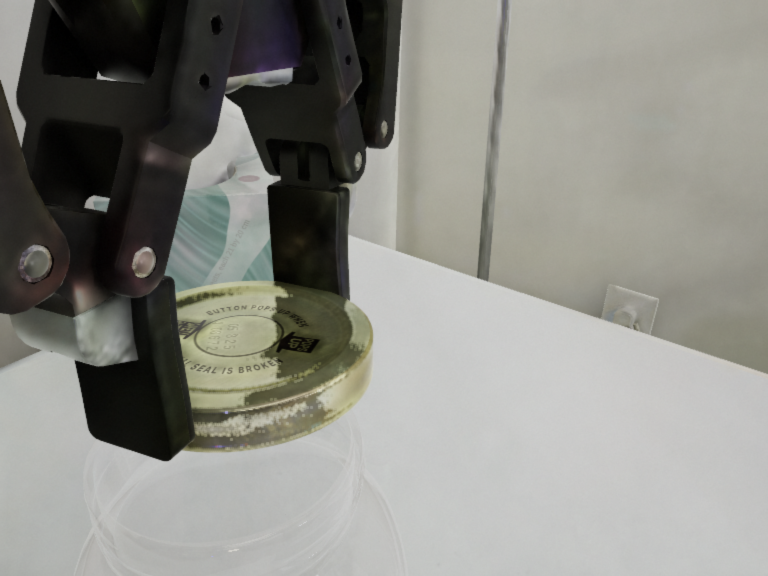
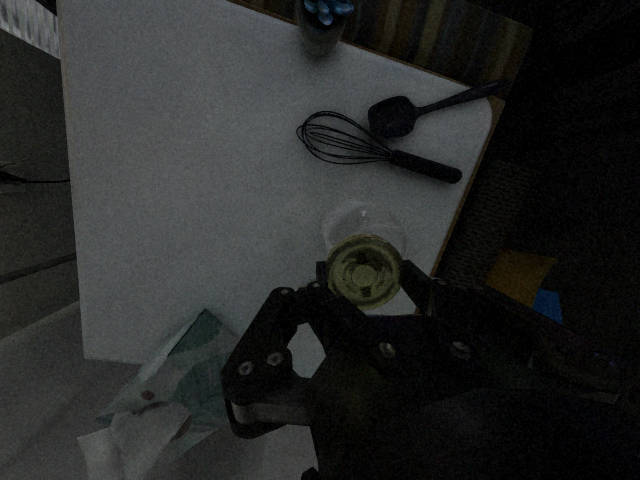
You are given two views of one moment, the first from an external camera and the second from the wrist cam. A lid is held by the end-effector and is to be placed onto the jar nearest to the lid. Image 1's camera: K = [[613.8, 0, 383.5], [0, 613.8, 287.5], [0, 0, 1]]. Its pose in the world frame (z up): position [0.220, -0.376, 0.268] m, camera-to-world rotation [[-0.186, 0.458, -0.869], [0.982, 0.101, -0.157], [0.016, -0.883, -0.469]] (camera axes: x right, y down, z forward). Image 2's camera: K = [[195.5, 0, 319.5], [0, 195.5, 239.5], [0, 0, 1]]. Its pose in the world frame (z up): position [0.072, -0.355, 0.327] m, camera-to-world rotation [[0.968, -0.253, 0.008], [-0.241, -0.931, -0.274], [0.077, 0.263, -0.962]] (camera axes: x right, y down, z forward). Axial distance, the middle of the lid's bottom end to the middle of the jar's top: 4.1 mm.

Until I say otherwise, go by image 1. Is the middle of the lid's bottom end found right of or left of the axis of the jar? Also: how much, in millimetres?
Right, 5.8 mm
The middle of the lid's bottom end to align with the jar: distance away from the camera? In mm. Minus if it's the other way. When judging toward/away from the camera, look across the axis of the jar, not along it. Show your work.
Image 1: leading end at (243, 369), jar at (227, 439)
Image 2: leading end at (361, 270), jar at (382, 258)
Let g be the gap along the axis, d the offset away from image 1's camera, and s the offset to the right in image 1
s ≈ 5.8 mm
In image 1 it looks 16.3 mm out along the axis: 0.76 g + 0.65 d - 0.02 s = 16.3
In image 2 it looks 19.6 mm across the axis (down is positive): 0.99 d - 0.12 s = 19.6
Solving: g = 4.1 mm, d = 20.5 mm
Final answer: -20.5
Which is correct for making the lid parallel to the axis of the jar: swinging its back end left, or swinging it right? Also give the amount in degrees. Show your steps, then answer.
Leading end at (243, 369)
10 mm back along its center line: (240, 334)
If it were straight, that would be at (240, 335)
The difference has a component of 0.9 px right
At about 4.18 px/mm, that's 0.9 / 4.18 = 0.2 mm
Its back end leans asin(0.2 / 10) = 1° that way, so its leading end points left
Final answer: Left, 1°
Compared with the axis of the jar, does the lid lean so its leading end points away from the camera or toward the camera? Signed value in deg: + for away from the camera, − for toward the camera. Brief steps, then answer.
If it were straight, the lid would be seen about 55° from end-on
It's seen about 59° from end-on
Its back end leans 59 - 55 = 4° away from the camera, so its leading end points toward the camera
Final answer: -4
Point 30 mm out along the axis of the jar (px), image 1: (211, 326)
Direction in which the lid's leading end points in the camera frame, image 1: [-0.02, 0.91, 0.41]
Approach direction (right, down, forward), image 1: [-0.02, 0.88, 0.47]
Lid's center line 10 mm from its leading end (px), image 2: (363, 275)
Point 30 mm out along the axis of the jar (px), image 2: (398, 272)
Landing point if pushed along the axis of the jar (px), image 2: (359, 268)
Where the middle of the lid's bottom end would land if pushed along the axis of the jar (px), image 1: (245, 382)
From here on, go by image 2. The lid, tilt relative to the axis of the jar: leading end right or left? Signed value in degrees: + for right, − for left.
4
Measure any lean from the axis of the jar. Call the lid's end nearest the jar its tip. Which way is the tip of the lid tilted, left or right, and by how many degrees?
Right, 4 degrees
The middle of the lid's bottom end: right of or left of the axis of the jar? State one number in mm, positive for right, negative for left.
-19.2
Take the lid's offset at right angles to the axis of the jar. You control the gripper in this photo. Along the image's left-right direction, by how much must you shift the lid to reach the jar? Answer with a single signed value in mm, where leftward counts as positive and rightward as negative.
-19.2 mm
